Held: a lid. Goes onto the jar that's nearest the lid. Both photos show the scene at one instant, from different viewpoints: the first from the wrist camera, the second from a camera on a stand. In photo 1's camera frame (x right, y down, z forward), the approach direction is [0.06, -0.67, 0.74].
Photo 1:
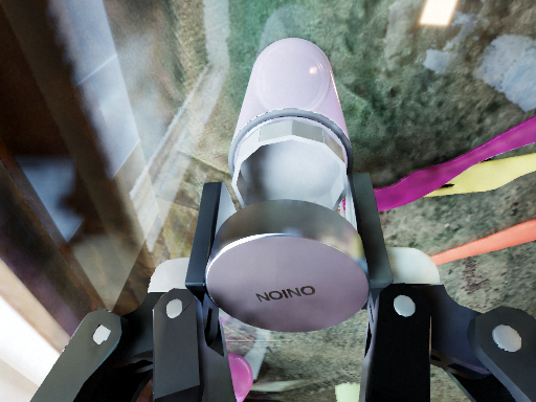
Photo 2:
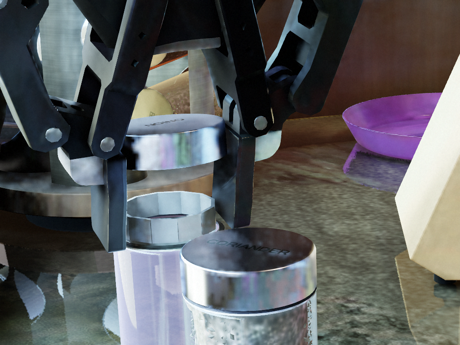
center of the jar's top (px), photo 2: (166, 204)
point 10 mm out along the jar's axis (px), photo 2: (165, 179)
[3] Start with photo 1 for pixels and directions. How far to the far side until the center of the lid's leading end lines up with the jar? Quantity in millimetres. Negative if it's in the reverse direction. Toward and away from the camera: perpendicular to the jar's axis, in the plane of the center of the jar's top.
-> -9.3
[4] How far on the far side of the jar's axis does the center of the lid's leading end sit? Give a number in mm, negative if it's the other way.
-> +9.3
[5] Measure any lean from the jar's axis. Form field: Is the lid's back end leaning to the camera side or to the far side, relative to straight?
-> The back end leans 3° to the camera side.
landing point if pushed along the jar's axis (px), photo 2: (171, 211)
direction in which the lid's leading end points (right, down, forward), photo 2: [0.07, 0.97, 0.21]
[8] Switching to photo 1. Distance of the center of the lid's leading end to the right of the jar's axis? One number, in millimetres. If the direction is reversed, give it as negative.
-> -0.3
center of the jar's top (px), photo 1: (289, 186)
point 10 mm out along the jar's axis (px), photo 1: (289, 207)
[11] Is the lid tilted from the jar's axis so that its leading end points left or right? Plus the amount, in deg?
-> right, 1°
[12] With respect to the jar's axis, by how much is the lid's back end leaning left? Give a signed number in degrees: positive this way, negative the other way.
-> +1
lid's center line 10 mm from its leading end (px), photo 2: (165, 130)
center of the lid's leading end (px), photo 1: (287, 255)
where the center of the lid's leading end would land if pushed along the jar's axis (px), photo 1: (288, 207)
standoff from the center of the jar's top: 20.7 mm
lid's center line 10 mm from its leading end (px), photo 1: (286, 284)
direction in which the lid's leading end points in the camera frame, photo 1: [0.08, -0.64, 0.77]
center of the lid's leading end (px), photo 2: (168, 157)
